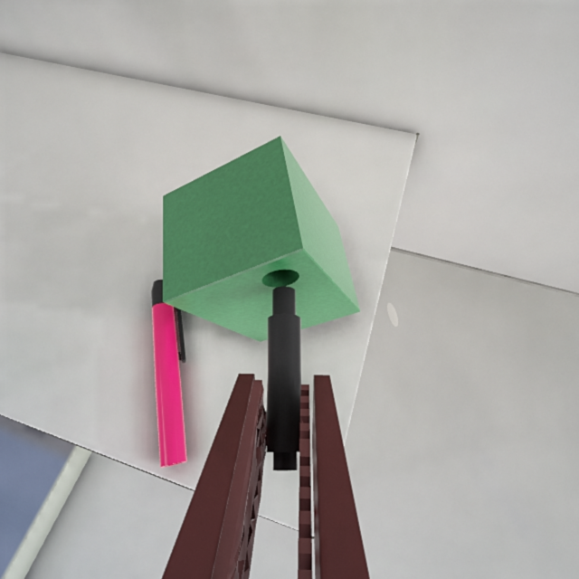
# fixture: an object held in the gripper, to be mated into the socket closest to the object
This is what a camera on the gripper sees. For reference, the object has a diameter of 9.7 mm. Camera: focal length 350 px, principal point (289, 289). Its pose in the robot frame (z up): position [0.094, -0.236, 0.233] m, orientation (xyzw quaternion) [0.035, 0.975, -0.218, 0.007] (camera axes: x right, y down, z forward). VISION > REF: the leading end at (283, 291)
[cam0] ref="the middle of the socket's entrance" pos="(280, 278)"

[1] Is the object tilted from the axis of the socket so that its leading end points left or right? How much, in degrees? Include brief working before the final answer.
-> Leading end at (283, 291)
30 mm back along its center line: (284, 394)
If it were straight, that would be at (300, 392)
The difference has a component of 16.0 px left
At about 3.77 px/mm, that's 16.0 / 3.77 = 4.2 mm
Its back end leans asin(4.2 / 30) = 8° that way, so its leading end points right
So: 8 deg right
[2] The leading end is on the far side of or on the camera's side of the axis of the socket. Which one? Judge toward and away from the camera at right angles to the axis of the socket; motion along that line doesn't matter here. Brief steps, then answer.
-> Leading end at (283, 291), socket at (280, 278)
Gap along the axis ≈ 3.1 mm
Pushed straight in, it lands at (282, 281)
Its miss has a component of 3.5 px away from the camera
Scale that way ≈ 1.49 px/mm
Offset = 3.5 / 1.49 = 2.3 mm
So: Far side
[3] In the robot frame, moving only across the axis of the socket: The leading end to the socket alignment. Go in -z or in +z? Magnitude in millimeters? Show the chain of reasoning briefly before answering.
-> Move right ≈ -0.4 mm, along [-1.00, -0.09, 0.02]
Move away from the camera ≈ -2.3 mm, along [-0.02, 0.00, -1.00]
z: -0.4 × 0.02 + -2.3 × -1.0 = 2.3 mm
So: 2.3 mm +z
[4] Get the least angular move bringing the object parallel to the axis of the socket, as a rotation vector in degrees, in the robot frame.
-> [1, 0, 8]
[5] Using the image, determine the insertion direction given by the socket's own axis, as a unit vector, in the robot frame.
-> [0.09, -1.00, 0.00]
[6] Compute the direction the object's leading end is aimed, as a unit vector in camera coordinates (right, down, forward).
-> [-0.01, -0.91, 0.41]
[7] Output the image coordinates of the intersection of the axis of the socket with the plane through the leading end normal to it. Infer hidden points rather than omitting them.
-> (282, 287)
